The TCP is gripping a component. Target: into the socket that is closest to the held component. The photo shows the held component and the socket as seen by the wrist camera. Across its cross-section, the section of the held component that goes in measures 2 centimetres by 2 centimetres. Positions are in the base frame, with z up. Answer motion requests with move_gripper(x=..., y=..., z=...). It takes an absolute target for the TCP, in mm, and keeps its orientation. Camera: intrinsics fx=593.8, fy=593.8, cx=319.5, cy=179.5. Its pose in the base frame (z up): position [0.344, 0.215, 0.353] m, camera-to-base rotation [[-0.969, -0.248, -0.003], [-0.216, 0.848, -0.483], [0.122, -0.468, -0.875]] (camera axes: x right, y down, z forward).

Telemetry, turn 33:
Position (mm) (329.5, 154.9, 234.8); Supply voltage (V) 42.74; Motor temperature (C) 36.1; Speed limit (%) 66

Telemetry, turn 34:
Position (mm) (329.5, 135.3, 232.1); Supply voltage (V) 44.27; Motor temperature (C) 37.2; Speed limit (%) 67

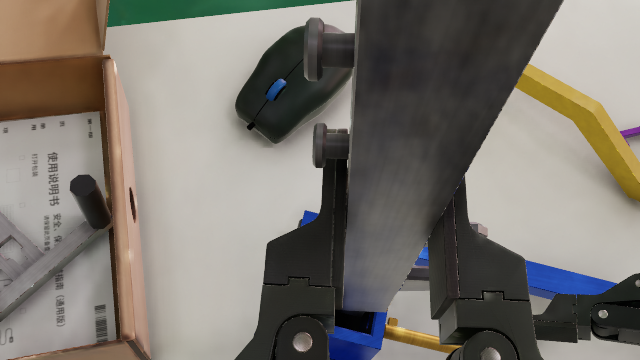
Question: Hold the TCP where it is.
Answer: move_gripper(x=329.5, y=135.3, z=232.1)

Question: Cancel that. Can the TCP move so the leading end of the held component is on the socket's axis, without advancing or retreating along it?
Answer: move_gripper(x=330.0, y=137.8, z=232.1)

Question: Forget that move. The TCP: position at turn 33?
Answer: (329.5, 154.9, 234.8)

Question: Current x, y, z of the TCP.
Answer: (329.5, 135.3, 232.1)
